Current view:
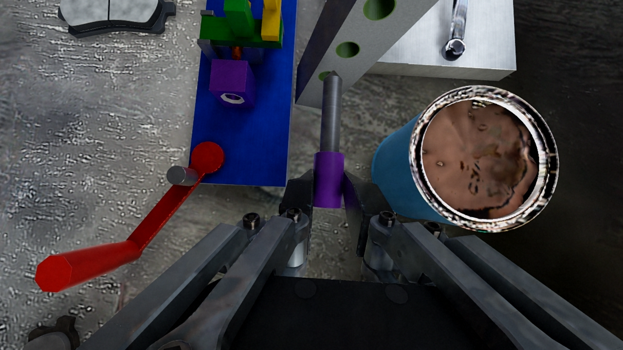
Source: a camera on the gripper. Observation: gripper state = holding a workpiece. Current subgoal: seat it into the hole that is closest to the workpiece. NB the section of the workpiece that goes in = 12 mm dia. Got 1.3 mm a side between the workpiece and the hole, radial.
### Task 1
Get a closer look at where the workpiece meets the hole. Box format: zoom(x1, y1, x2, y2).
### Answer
zoom(270, 20, 400, 150)
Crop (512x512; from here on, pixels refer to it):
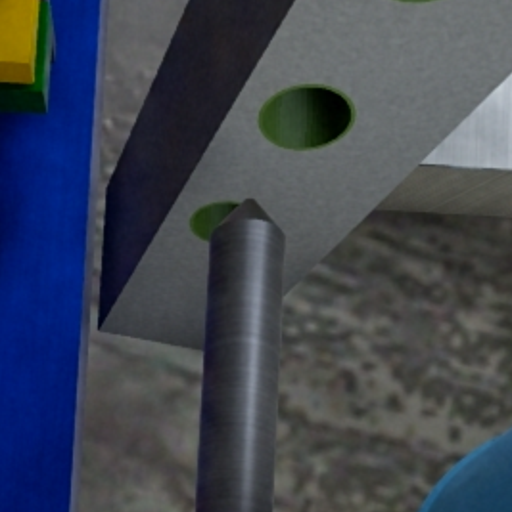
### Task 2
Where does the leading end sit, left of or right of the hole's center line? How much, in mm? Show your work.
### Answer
Leading end at (249, 201), hole at (306, 119)
Gap along the axis ≈ 17.1 mm
Pushed straight in, it lands at (253, 102)
Its miss has a component of 53.2 px left
Scale that way ≈ 6.17 px/mm
Offset = 53.2 / 6.17 = 8.6 mm
Answer: 8.6 mm left
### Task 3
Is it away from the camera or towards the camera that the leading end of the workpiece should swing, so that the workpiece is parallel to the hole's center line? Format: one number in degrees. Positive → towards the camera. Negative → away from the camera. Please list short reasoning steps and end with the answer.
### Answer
Leading end at (249, 201)
30 mm back along its center line: (240, 383)
If it were straight, that would be at (241, 382)
The difference has a component of 1.3 px away from the camera
At about 2.42 px/mm, that's 1.3 / 2.42 = 0.5 mm
Its rear end leans asin(0.5 / 30) = 1° that way, so its leading end points towards the camera
Answer: -1
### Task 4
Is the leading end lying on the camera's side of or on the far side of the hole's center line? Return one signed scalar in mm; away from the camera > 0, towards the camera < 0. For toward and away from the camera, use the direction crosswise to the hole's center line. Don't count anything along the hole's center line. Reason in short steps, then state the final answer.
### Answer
Leading end at (249, 201), hole at (306, 119)
Gap along the axis ≈ 17.1 mm
Pushed straight in, it lands at (253, 102)
Its miss has a component of 18.1 px towards the camera
Scale that way ≈ 4.26 px/mm
Offset = 18.1 / 4.26 = 4.2 mm
Answer: -4.2
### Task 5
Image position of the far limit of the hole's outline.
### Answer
(303, 147)
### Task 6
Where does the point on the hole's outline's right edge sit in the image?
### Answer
(351, 117)
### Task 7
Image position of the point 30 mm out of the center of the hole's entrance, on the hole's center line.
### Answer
(300, 291)
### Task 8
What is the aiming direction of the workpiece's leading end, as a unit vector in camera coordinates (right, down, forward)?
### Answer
[0.06, -0.99, 0.09]
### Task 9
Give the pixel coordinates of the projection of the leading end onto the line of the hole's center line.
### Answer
(302, 216)
